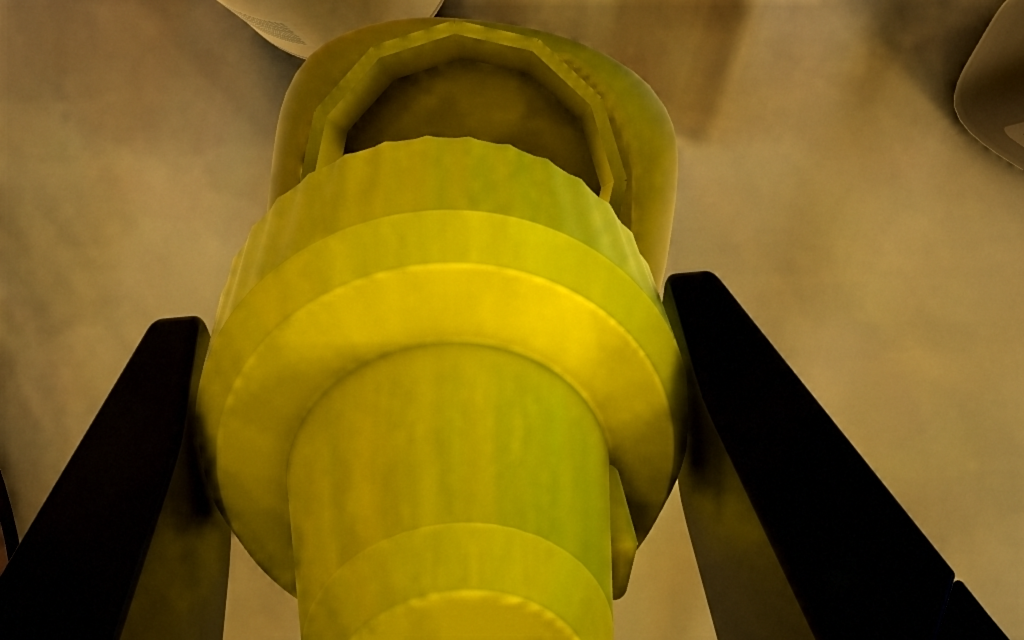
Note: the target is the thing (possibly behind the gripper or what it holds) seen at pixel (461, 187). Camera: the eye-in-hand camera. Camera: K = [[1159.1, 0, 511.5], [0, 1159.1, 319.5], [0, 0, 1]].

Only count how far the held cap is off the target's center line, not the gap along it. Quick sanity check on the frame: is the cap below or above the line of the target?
Below
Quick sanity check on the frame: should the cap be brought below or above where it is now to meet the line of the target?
Above
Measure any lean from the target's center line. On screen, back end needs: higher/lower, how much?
Higher, 24.5°
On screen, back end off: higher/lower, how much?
Lower, 24.5°
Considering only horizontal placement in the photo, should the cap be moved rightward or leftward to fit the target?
It should be moved rightward.
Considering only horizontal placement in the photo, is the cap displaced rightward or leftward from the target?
It's displaced leftward.
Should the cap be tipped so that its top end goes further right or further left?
left
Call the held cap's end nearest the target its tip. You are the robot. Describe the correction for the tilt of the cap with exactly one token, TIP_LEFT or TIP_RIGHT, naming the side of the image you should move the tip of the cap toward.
TIP_RIGHT
